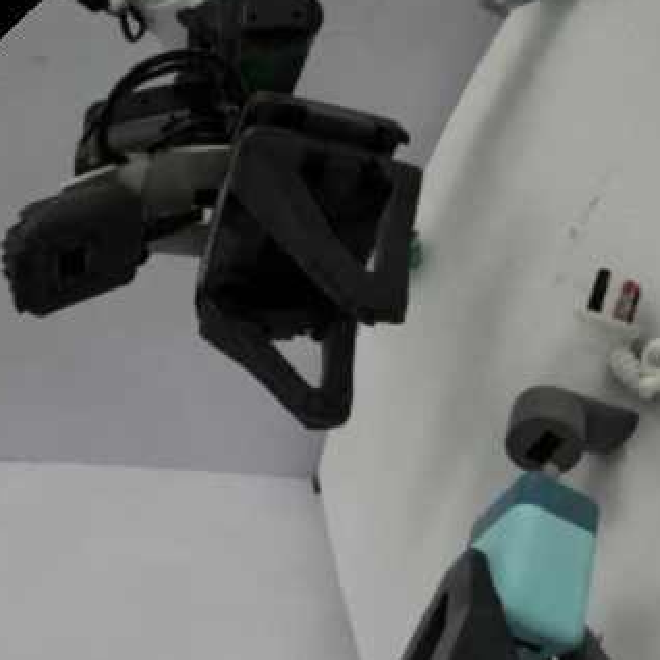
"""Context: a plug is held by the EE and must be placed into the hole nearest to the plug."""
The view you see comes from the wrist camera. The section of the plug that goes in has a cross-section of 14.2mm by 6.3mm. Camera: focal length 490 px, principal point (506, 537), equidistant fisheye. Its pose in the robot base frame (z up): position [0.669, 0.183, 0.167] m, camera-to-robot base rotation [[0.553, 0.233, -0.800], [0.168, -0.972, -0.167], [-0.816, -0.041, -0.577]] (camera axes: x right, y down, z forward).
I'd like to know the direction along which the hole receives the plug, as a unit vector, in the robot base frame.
[-0.61, 0.67, -0.42]
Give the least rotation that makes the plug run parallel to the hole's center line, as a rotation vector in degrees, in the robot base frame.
[-2, 3, 7]
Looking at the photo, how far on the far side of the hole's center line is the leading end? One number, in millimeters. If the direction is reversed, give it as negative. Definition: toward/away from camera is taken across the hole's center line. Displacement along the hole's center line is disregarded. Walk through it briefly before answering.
Leading end at (542, 474), hole at (544, 448)
Gap along the axis ≈ 25.0 mm
Pushed straight in, it lands at (546, 428)
Its miss has a component of 20.0 px to the near side
Scale that way ≈ 2.05 px/mm
Offset = 20.0 / 2.05 = 9.8 mm
=> -9.8
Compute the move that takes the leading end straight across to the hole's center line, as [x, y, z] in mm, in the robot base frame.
[-4.9, -7.2, -4.4]
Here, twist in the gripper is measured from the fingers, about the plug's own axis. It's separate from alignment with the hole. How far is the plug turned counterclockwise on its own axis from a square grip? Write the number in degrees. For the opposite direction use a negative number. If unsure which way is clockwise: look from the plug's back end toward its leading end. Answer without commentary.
5
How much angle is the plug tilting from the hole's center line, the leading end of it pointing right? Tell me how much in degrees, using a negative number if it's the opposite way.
5
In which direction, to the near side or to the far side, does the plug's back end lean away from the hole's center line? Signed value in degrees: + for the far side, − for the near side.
6
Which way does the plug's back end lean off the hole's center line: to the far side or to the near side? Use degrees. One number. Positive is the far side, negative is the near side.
6
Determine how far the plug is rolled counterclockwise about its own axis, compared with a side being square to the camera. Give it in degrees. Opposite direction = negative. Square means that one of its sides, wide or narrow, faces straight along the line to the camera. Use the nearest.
-24
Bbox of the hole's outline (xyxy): [523, 429, 565, 465]
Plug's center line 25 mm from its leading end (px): (528, 537)
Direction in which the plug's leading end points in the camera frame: [0.20, -0.83, 0.52]
